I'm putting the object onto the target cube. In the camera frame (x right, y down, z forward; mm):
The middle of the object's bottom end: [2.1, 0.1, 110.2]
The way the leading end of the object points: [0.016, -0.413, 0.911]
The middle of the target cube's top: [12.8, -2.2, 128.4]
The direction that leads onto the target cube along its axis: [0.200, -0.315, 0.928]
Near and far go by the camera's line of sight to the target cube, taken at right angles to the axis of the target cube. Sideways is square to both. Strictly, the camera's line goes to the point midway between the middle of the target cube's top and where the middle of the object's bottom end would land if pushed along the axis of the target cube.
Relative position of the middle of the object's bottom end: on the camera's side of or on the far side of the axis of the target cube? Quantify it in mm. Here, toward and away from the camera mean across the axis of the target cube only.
camera's side, 0.8 mm

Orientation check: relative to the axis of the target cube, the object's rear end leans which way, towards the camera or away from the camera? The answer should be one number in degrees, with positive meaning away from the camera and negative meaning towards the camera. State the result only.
+1

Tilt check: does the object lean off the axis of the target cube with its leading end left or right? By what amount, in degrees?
left, 12°

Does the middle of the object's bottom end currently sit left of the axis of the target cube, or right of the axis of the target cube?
left
